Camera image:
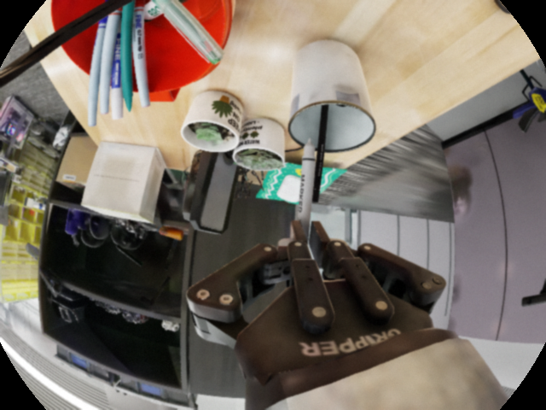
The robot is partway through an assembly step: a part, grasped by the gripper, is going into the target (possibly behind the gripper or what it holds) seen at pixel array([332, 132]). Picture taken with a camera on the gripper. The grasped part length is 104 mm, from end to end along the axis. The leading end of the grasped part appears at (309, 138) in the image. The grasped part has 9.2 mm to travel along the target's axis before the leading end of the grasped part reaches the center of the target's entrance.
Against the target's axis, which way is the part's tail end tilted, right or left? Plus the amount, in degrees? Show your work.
Leading end at (309, 138)
50 mm back along its center line: (306, 200)
If it were straight, that would be at (308, 198)
The difference has a component of 3.7 px left
At about 1.32 px/mm, that's 3.7 / 1.32 = 2.8 mm
Its tail end leans asin(2.8 / 50) = 3° that way, so its leading end points right
Final answer: Left, 3°

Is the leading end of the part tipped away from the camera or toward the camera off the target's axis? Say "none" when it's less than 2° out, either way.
Toward

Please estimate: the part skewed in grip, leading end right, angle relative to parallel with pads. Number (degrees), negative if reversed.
1

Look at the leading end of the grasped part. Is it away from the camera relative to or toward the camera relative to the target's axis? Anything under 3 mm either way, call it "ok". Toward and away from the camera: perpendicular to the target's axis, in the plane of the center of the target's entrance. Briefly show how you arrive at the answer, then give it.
Leading end at (309, 138), target at (332, 132)
Gap along the axis ≈ 9.2 mm
Pushed straight in, it lands at (309, 128)
Its miss has a component of 3.5 px toward the camera
Scale that way ≈ 0.68 px/mm
Offset = 3.5 / 0.68 = 5.1 mm
Final answer: Toward
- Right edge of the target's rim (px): (373, 133)
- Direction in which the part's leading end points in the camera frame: [0.06, -0.99, -0.12]
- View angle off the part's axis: 78°
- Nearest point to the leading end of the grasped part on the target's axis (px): (332, 141)
